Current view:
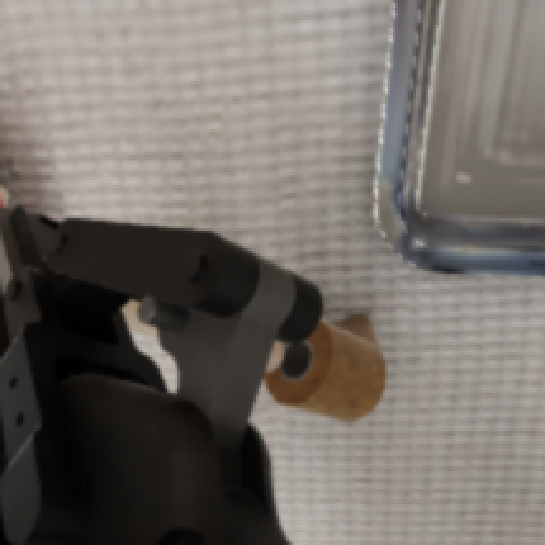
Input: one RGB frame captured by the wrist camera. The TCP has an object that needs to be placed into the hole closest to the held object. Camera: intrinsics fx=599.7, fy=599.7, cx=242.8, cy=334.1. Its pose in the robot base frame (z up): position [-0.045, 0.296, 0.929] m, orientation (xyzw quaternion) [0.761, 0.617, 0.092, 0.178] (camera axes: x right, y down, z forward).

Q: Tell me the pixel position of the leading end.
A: (272, 355)
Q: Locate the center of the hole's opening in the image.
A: (296, 359)
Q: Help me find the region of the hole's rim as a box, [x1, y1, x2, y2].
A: [281, 340, 311, 378]
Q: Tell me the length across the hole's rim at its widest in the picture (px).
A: 38 px
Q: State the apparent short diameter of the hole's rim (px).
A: 28 px
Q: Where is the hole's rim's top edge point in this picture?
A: (302, 341)
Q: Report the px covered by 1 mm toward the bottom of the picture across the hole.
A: 2.2
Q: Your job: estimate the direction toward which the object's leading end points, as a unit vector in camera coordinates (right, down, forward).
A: [0.69, 0.25, 0.68]
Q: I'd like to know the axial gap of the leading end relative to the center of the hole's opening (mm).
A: 16 mm
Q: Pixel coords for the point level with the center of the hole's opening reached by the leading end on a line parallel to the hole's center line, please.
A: (297, 364)
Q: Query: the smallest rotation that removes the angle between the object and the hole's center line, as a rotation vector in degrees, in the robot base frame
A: [2, -1, 1]
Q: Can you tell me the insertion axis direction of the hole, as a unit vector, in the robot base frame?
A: [0.63, 0.55, -0.55]
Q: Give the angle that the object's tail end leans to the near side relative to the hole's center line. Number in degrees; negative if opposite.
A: +2
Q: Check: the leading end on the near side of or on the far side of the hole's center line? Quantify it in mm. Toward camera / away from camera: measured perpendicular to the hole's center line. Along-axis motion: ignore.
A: Near side, 2 mm
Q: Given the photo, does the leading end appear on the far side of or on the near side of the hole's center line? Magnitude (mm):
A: Near side, 2 mm
